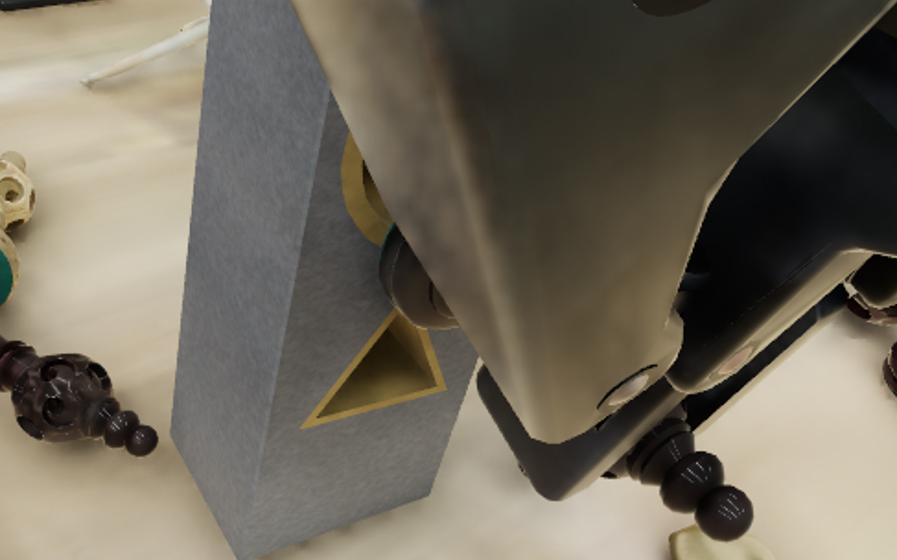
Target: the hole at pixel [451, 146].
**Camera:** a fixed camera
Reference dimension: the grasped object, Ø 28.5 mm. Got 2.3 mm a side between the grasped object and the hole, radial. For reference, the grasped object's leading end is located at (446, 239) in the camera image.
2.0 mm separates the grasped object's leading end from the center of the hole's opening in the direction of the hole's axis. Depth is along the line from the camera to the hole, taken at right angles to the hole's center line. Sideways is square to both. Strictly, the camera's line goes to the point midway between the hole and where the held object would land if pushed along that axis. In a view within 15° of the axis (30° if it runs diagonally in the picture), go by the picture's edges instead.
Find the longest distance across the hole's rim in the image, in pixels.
210 px

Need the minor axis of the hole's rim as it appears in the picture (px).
144 px

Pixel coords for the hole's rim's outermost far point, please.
(497, 193)

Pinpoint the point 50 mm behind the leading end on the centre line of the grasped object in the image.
(643, 439)

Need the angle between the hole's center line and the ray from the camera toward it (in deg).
47°

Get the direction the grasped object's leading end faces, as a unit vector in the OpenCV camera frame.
[-0.55, -0.61, 0.58]

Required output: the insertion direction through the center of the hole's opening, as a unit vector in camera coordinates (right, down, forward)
[-0.56, -0.60, 0.58]

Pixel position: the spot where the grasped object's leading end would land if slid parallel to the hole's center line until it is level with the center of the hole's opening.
(439, 233)

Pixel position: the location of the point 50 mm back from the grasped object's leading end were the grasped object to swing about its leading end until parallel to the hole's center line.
(646, 436)

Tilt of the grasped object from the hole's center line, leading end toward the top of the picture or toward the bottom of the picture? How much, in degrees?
Up, 1°

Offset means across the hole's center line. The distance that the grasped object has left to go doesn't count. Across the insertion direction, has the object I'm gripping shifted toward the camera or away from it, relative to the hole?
It has shifted away from the camera.

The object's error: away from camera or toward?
Away from the camera.
